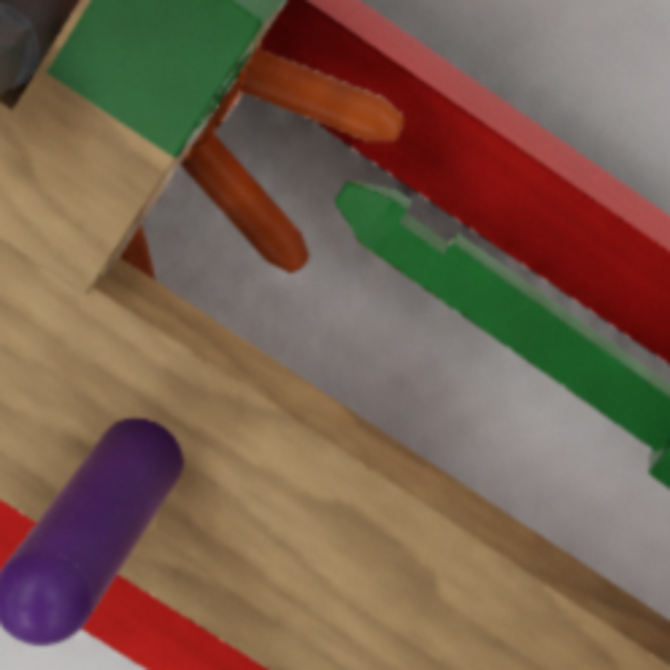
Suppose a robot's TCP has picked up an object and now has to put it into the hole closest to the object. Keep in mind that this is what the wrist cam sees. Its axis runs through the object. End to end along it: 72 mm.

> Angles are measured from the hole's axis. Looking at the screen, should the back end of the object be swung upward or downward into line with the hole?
upward
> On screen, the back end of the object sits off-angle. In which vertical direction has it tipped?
Down
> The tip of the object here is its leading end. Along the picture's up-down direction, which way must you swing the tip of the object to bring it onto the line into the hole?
Downward
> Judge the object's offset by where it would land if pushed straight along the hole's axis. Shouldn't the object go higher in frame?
Yes
